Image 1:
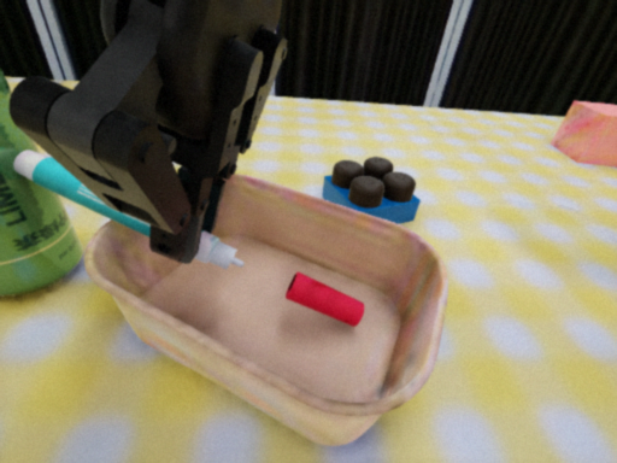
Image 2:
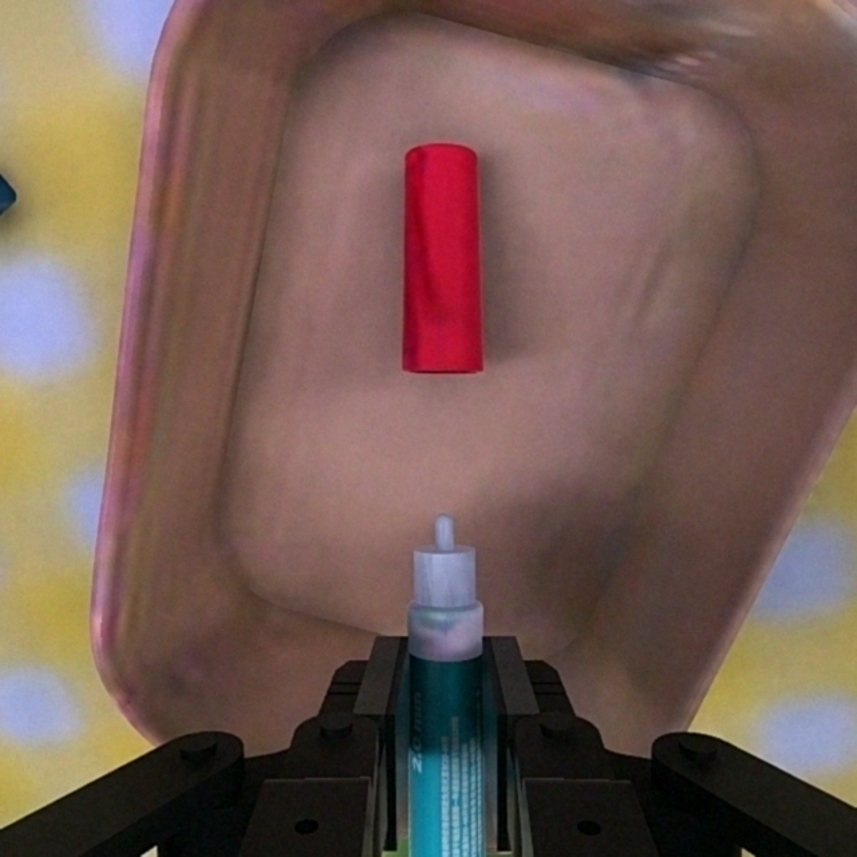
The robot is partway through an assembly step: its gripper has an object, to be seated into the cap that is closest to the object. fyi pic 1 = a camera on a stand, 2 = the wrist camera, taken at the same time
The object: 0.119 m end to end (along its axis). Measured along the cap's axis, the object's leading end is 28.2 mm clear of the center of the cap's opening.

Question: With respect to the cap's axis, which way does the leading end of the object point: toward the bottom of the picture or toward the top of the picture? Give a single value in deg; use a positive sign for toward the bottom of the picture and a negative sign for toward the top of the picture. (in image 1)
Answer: 1

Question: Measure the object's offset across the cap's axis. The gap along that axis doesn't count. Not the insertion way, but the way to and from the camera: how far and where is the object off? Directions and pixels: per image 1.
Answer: 1 mm too far from the camera

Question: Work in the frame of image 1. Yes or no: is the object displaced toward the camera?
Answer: No

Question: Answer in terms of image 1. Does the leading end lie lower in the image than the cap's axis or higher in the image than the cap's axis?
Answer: lower

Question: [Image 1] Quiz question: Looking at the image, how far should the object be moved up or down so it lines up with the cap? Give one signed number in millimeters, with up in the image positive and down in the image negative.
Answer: +1 mm

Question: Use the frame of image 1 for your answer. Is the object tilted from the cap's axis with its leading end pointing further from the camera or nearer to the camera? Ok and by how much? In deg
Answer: 2° further
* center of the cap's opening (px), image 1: [291, 284]
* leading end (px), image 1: [243, 265]
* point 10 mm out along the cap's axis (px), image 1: [275, 277]
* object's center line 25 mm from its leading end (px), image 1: [201, 245]
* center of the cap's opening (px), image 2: [442, 371]
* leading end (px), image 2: [443, 512]
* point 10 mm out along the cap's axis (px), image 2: [443, 422]
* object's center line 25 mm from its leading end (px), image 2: [445, 637]
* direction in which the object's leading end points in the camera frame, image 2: [-0.01, -1.00, 0.01]
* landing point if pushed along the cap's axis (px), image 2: [443, 372]
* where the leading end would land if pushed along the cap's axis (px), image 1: [290, 286]
